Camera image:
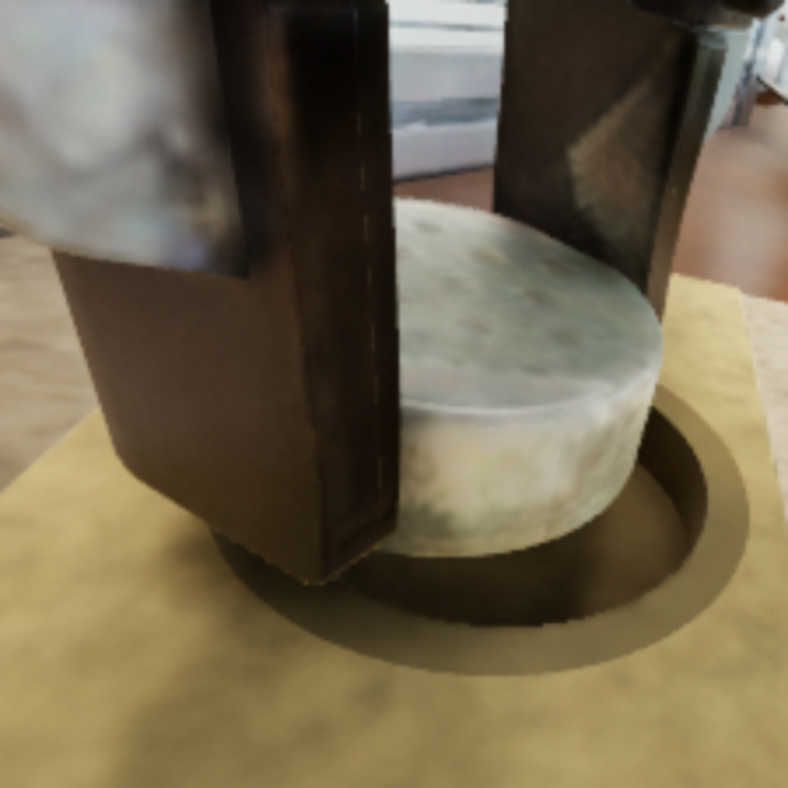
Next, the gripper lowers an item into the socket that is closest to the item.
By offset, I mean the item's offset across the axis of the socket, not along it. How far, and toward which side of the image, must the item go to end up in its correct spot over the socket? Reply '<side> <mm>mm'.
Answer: right 6.5mm
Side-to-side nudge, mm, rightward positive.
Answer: 6.5 mm
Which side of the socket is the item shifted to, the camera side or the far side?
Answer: The far side, 1.3 mm.
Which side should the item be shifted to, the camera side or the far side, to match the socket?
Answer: The camera side, 1.3 mm.
